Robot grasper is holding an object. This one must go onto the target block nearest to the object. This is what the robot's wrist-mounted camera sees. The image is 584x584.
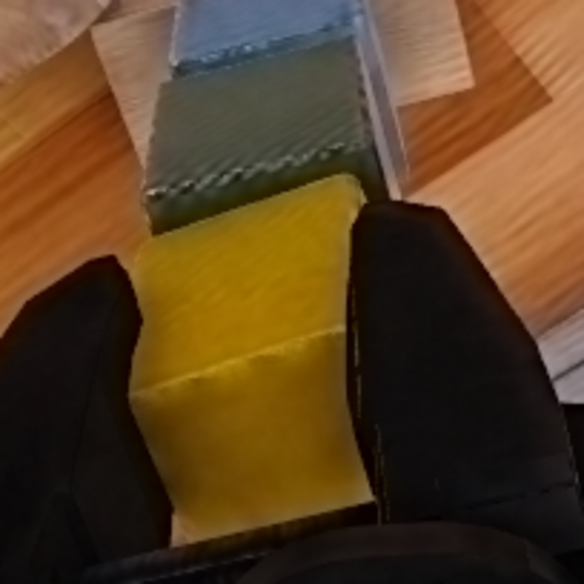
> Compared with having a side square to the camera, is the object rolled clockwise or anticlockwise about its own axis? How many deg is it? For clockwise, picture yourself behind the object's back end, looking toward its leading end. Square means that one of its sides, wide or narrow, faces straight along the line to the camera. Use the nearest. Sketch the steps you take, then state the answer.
Across its leading end, its midline runs from [184, 326] to [392, 257]
Square to the camera, that would run from [175, 293] to [398, 291]
So it's rolled about 22° anticlockwise
Answer: 22° anticlockwise
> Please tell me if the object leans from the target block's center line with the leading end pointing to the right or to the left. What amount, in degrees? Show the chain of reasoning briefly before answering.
Leading end at [287, 292]
20 mm back along its center line: [286, 404]
If it were straight, that would be at [291, 405]
The difference has a component of 4.6 px to the left
At about 8.97 px/mm, that's 4.6 / 8.97 = 0.5 mm
Its back end leans asin(0.5 / 20) = 1° that way, so its leading end points to the right
Answer: 1° right
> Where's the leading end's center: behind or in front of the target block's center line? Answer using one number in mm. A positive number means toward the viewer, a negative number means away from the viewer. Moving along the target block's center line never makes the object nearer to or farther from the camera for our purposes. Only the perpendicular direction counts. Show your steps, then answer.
Leading end at [287, 292], target block at [287, 262]
Gap along the axis ≈ 1.2 mm
Pushed straight on, it lands at [287, 286]
Its miss has a component of 23.8 px away from the viewer
Scale that way ≈ 6.39 px/mm
Offset = 23.8 / 6.39 = 3.7 mm
Answer: -3.7
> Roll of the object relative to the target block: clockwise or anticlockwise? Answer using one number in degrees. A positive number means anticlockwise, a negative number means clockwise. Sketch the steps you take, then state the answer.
Across its leading end, its midline runs from [184, 326] to [392, 257]
Matched to the target block, that would run from [180, 317] to [396, 267]
So it's rolled about 6° anticlockwise
Answer: 6
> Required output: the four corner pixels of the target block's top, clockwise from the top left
[135, 197], [375, 137], [427, 322], [206, 377]
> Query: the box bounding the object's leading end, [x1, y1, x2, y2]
[136, 165, 429, 408]
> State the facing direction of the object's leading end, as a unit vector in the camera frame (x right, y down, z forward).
[-0.07, -0.42, 0.91]
